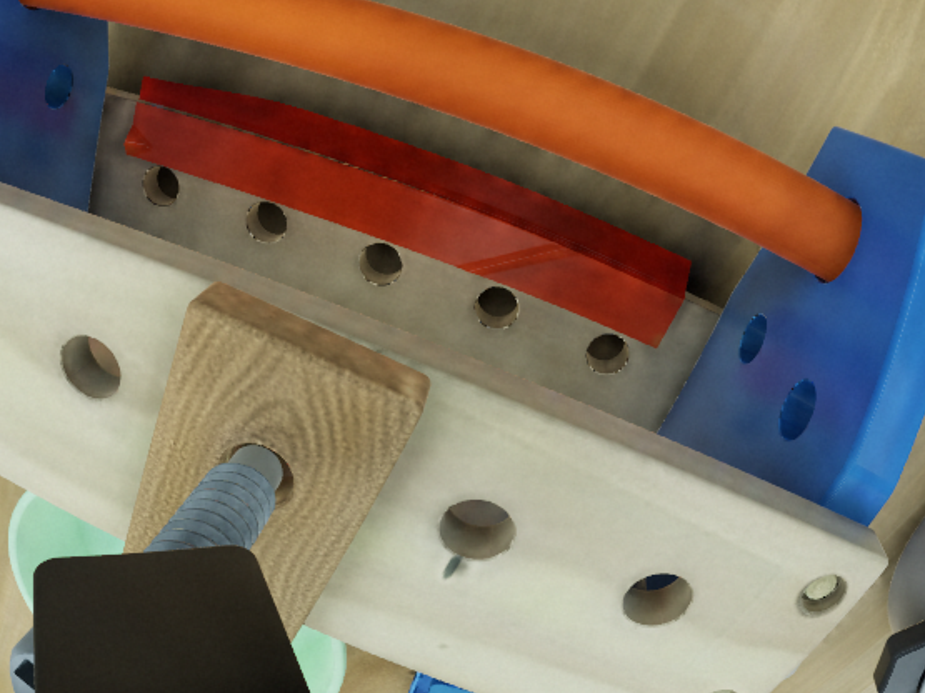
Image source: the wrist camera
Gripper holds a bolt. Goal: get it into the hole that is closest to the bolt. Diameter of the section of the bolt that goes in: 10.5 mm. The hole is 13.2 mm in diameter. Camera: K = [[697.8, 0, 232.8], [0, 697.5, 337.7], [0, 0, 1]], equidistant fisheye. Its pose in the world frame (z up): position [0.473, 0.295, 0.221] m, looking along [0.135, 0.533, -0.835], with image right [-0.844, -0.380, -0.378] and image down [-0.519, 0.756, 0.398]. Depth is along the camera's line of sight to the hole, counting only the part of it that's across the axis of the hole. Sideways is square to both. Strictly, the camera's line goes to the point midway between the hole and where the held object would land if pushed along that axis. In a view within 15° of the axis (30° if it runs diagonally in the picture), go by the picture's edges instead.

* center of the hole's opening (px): (256, 477)
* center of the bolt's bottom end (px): (258, 467)
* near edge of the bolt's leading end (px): (270, 448)
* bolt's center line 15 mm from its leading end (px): (220, 520)
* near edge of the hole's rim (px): (272, 451)
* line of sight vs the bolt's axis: 37.3 degrees
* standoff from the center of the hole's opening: 7.6 mm
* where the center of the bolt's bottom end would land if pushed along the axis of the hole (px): (274, 441)
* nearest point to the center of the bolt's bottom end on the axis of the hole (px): (239, 503)
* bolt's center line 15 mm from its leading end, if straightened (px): (220, 525)
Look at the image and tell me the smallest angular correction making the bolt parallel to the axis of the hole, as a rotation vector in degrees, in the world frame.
[-3, -1, 0]
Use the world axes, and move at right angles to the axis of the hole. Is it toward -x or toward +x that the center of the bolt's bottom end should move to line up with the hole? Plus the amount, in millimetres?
-x, 0.6 mm
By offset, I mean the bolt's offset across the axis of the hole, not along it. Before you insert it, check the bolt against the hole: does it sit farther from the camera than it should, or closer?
Closer
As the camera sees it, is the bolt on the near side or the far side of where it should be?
the near side
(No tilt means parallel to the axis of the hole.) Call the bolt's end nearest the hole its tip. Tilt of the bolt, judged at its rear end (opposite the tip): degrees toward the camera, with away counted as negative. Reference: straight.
3.2°
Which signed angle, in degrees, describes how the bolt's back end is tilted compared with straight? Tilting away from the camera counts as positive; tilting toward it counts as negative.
-3.2°
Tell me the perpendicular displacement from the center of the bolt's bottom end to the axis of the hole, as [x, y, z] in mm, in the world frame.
[-0.6, 8.7, 0.0]
